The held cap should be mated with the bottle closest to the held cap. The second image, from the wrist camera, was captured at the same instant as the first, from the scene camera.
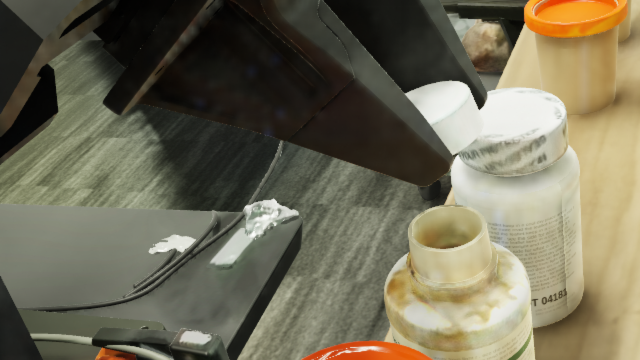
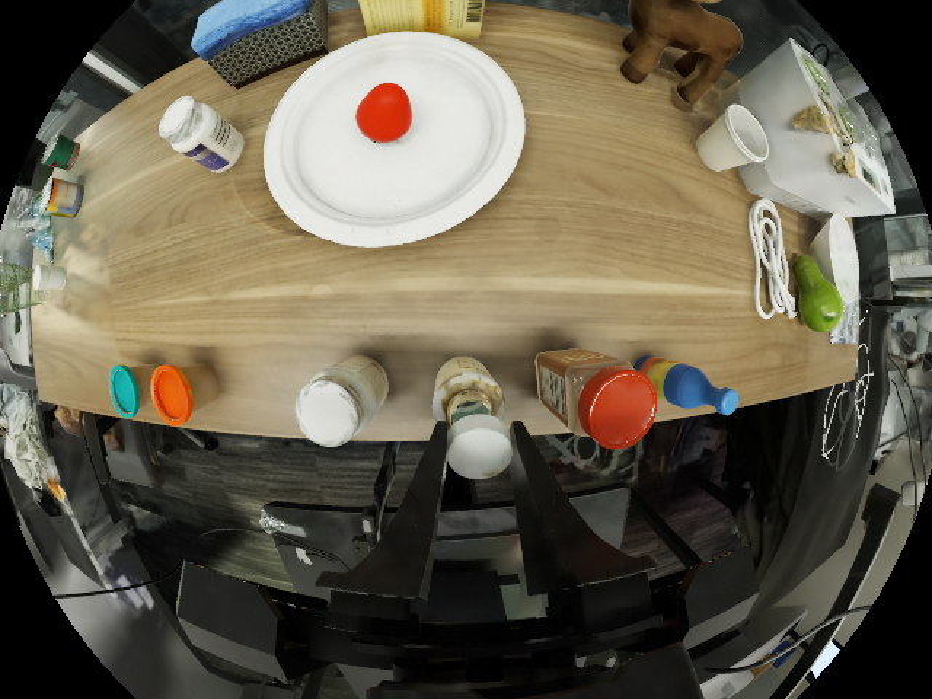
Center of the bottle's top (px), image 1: [446, 226]
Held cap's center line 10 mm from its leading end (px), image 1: [420, 108]
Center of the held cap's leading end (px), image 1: [433, 141]
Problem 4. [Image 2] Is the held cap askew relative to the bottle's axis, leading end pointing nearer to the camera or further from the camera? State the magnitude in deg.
Nearer, 13.5°
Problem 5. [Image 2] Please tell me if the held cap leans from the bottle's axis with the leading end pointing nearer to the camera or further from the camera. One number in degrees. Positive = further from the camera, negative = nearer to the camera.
-13.5
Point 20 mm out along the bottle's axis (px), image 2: [475, 434]
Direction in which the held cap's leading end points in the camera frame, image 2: [-0.04, -0.35, 0.94]
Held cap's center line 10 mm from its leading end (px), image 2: [479, 455]
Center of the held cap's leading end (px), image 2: [478, 440]
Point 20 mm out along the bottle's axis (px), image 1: [438, 166]
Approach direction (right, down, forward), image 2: [-0.06, -0.11, 0.99]
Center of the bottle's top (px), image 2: [472, 420]
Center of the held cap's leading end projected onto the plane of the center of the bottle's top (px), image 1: [446, 227]
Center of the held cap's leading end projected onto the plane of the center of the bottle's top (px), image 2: [472, 420]
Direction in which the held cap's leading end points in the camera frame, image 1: [0.40, 0.83, 0.39]
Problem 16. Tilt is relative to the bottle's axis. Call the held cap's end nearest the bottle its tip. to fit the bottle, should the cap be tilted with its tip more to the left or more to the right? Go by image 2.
left
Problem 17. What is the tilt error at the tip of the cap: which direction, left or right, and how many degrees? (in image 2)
Right, 4.1°
